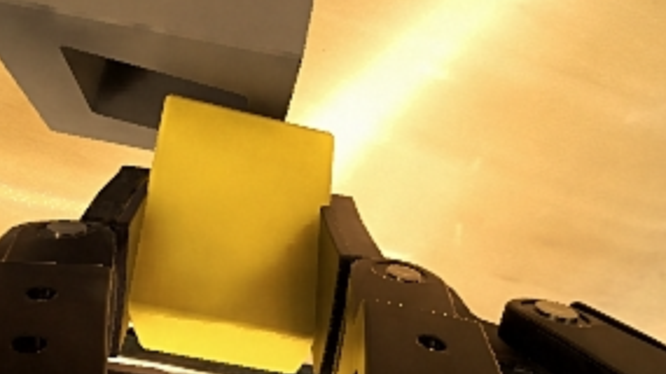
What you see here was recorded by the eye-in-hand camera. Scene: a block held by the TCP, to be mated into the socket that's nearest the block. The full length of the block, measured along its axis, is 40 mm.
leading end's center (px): x=247, y=150
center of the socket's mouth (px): x=162, y=105
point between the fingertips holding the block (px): x=234, y=221
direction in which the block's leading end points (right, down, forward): [0.13, -0.88, 0.45]
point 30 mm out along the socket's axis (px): x=126, y=250
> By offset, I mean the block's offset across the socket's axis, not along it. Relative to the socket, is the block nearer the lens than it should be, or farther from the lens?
Farther
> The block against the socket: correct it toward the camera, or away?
toward the camera
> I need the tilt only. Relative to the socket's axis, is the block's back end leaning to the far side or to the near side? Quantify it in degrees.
near side, 10°
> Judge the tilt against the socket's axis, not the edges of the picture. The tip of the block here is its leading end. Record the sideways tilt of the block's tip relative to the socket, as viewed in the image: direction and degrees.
Left, 3°
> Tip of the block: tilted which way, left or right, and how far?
3° to the left
